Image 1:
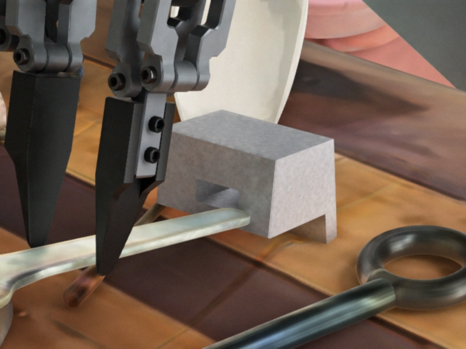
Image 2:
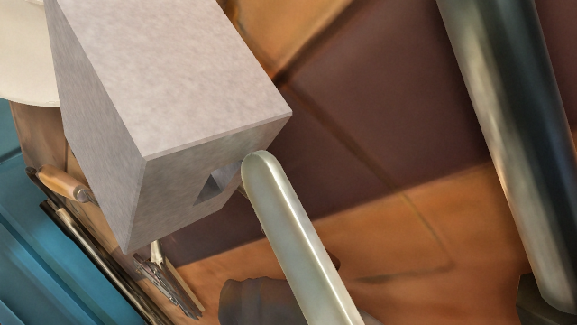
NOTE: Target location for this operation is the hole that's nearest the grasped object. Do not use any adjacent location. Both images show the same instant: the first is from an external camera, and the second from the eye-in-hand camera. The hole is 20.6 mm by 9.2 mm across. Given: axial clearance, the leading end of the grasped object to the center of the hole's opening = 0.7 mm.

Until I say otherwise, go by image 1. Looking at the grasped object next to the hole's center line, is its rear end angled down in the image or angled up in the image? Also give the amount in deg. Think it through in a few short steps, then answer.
Leading end at (243,214)
50 mm back along its center line: (156,235)
If it were straight, that would be at (165,246)
The difference has a component of 13.6 px up in the image
At about 2.79 px/mm, that's 13.6 / 2.79 = 4.9 mm
Its rear end leans asin(4.9 / 50) = 6° that way, so its leading end points down in the image
Answer: up, 6°
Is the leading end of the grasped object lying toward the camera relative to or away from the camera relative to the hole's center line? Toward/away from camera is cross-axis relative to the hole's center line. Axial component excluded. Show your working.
Image 1: leading end at (243,214), hole at (216,195)
Image 2: leading end at (250,154), hole at (217,183)
Let g be the gap along the axis, d the offset away from image 1's camera, and s the offset downward in image 1
s ≈ 10.5 mm
In image 1 it looks -6.8 mm out along the axis: 0.61 g + 0.79 d - 0.01 s = -6.8
In image 2 it looks -2.0 mm out along the axis: 0.96 g + 0.26 d - 0.03 s = -2.0
Solving: g = 0.7 mm, d = -9.0 mm
Answer: toward
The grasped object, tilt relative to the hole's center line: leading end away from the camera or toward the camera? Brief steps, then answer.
If it were straight, the grasped object would be seen about 37° from end-on
It's seen about 40° from end-on
Its rear end leans 40 - 37 = 3° away from the camera, so its leading end points toward the camera
Answer: toward
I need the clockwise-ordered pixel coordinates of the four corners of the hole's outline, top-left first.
(196,178), (239,191), (237,213), (194,200)
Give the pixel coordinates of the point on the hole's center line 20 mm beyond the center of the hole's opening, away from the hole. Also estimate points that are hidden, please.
(186,207)
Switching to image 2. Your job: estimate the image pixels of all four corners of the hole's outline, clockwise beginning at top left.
(212,170), (246,157), (221,193), (191,206)
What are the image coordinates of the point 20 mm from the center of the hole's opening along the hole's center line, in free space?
(258,253)
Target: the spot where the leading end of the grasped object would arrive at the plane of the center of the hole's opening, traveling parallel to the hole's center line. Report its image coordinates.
(248,152)
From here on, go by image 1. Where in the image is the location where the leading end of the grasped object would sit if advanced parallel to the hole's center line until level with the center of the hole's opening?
(244,214)
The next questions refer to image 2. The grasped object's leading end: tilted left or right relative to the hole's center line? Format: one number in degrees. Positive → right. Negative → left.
6
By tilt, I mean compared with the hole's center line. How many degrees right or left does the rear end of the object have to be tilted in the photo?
6° right.
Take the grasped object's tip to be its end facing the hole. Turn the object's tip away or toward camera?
away
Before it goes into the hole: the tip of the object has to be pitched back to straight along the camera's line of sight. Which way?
Away from the lens
